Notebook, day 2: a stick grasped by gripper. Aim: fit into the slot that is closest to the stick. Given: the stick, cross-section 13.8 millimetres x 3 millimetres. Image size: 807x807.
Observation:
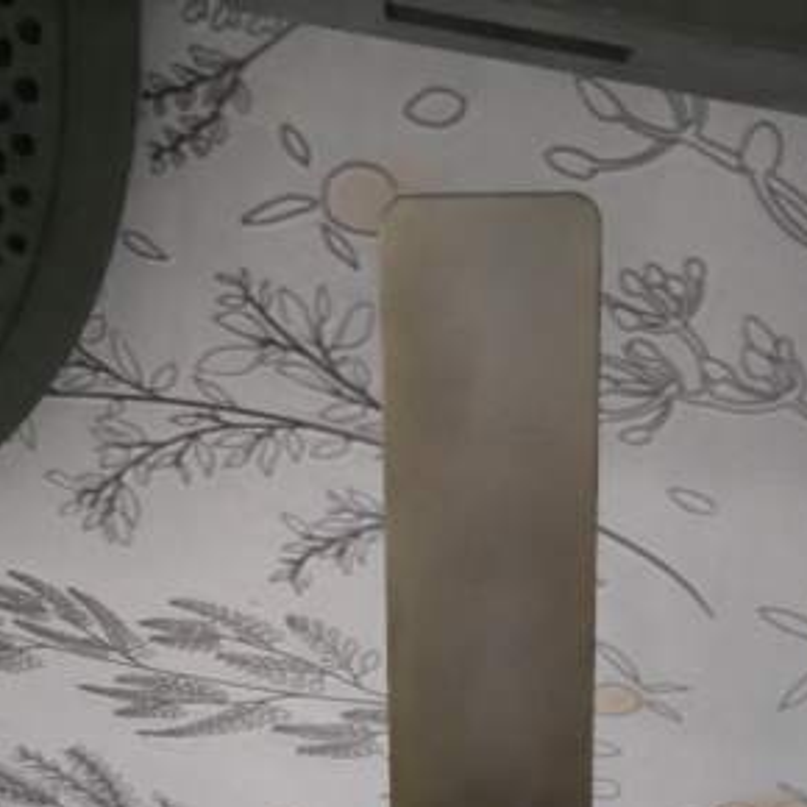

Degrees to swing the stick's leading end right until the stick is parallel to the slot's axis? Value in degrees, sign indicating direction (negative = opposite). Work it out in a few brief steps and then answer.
Leading end at (489, 193)
30 mm back along its center line: (489, 657)
If it were straight, that would be at (402, 649)
The difference has a component of 87.7 px right
At about 14.9 px/mm, that's 87.7 / 14.9 = 5.9 mm
Its tail end leans asin(5.9 / 30) = 11° that way, so its leading end points left
Final answer: +11
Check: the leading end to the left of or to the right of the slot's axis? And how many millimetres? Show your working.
Leading end at (489, 193), slot at (507, 33)
Gap along the axis ≈ 9.9 mm
Pushed straight in, it lands at (520, 26)
Its miss has a component of 11.8 px right
Scale that way ≈ 16.27 px/mm
Offset = 11.8 / 16.27 = 0.7 mm
Final answer: Right, 0.7 mm
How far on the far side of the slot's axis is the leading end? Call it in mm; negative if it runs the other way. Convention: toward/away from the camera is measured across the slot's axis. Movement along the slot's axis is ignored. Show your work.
Leading end at (489, 193), slot at (507, 33)
Gap along the axis ≈ 9.9 mm
Pushed straight in, it lands at (520, 26)
Its miss has a component of 9.8 px to the near side
Scale that way ≈ 3.65 px/mm
Offset = 9.8 / 3.65 = 2.7 mm
Final answer: -2.7
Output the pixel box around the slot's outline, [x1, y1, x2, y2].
[381, 1, 636, 64]
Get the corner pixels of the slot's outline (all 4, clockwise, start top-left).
(381, 1), (636, 48), (625, 64), (386, 20)
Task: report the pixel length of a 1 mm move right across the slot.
16.0
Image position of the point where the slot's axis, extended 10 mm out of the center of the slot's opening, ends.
(476, 196)
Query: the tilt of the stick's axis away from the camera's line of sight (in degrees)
85°
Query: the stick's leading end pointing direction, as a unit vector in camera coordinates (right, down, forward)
[-0.02, -0.98, -0.20]
